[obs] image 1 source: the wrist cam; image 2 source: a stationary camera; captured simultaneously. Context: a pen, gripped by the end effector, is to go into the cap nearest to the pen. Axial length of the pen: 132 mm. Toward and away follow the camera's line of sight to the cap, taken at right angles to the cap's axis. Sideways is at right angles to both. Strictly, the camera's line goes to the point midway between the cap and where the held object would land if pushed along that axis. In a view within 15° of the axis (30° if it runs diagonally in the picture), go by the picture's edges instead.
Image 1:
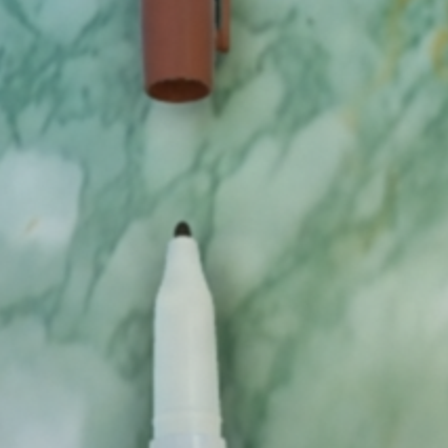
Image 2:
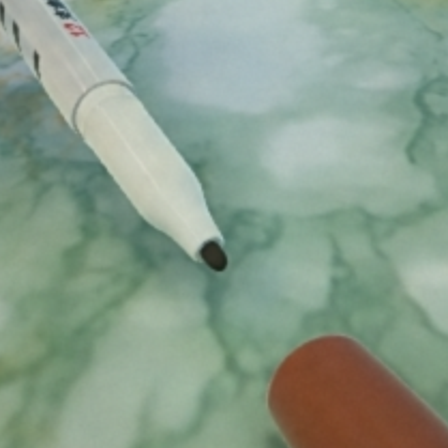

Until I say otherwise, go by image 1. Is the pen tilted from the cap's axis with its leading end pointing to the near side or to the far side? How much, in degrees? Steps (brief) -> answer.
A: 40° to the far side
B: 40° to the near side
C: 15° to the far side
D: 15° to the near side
If it were straight, the pen would be seen about 76° from end-on
It's seen about 61° from end-on
Its rear end leans 76 - 61 = 15° to the near side, so its leading end points to the far side
Answer: C

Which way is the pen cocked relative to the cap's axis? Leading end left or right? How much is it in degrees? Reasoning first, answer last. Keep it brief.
Leading end at x=182, y=221
30 mm back along its center line: x=186, y=422
If it were straight, that would be at x=186, y=429
The difference has a component of 1.0 px right
At about 7.3 px/mm, that's 1.0 / 7.3 = 0.1 mm
Its rear end leans asin(0.1 / 30) = 0° that way
Answer: 0°

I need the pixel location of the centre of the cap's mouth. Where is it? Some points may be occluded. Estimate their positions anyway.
x=178, y=90

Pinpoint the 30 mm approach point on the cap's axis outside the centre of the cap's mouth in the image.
x=182, y=284

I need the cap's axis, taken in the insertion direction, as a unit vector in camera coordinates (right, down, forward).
[-0.02, -1.00, 0.00]

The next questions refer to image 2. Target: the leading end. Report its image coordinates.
x=223, y=268

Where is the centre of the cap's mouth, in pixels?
x=317, y=382

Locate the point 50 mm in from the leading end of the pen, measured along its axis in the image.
x=59, y=50

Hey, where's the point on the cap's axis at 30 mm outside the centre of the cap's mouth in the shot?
x=195, y=232

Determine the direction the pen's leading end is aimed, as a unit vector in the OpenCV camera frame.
[0.47, 0.62, -0.62]

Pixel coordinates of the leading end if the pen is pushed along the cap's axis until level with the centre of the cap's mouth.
x=314, y=381

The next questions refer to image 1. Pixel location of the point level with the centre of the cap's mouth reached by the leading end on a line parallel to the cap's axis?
x=179, y=89
